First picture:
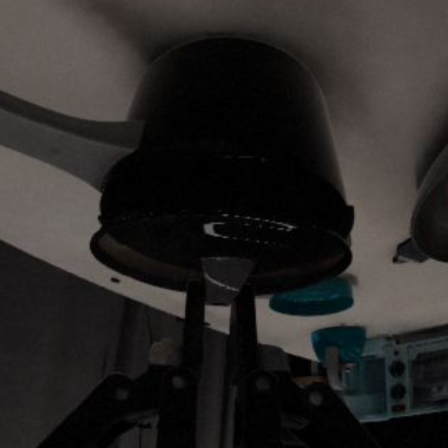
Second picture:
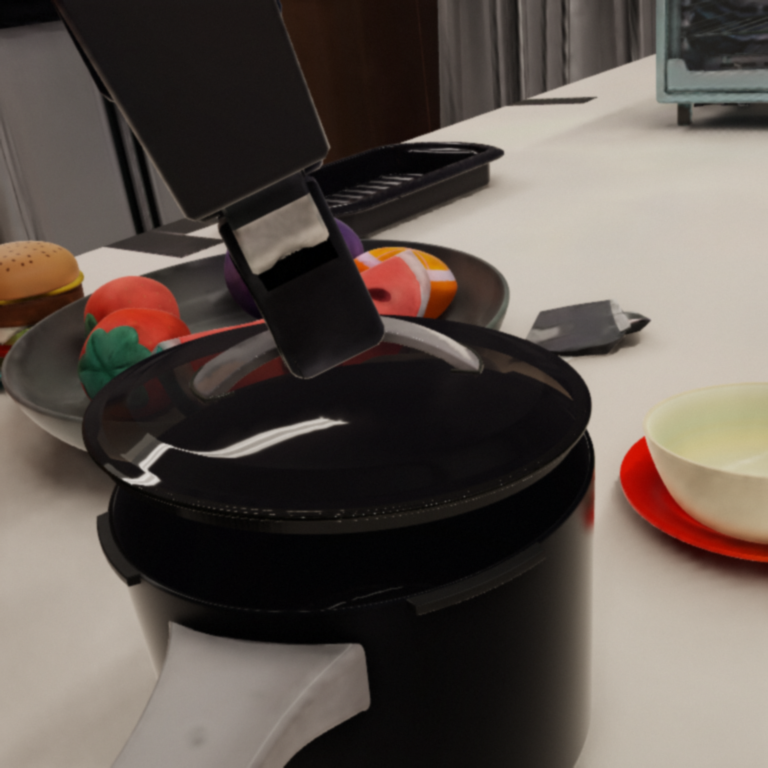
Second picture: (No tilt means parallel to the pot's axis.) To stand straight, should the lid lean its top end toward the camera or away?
toward
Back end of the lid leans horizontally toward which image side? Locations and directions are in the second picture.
Right
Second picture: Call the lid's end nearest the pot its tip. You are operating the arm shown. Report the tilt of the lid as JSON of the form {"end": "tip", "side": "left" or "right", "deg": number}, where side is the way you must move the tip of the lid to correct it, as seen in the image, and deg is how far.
{"end": "tip", "side": "right", "deg": 5}
